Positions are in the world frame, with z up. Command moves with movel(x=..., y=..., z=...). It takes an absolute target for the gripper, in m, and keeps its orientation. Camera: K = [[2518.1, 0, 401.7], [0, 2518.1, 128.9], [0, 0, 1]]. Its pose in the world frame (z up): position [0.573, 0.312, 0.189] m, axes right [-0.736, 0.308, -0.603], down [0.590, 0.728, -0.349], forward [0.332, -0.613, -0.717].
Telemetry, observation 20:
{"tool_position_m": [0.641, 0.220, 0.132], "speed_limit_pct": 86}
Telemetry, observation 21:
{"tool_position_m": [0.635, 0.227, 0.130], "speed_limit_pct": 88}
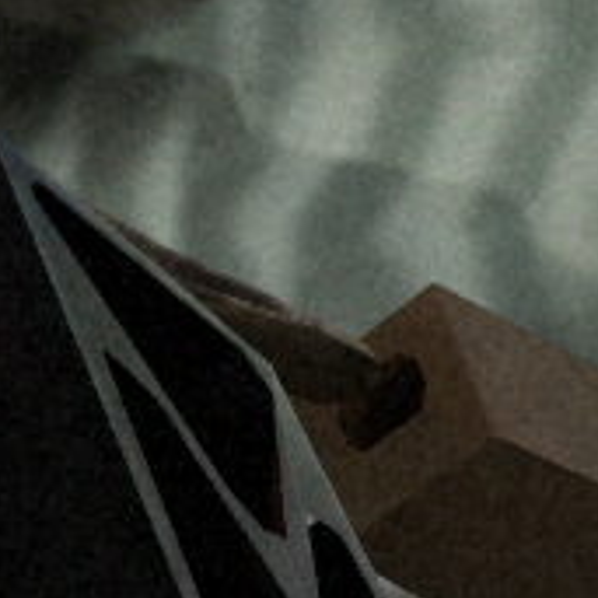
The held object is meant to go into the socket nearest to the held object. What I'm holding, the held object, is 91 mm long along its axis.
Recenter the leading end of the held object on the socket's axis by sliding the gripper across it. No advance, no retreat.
movel(x=0.634, y=0.229, z=0.130)
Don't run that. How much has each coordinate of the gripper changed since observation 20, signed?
[-0.006, 0.007, -0.002]
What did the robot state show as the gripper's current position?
[0.635, 0.227, 0.130]
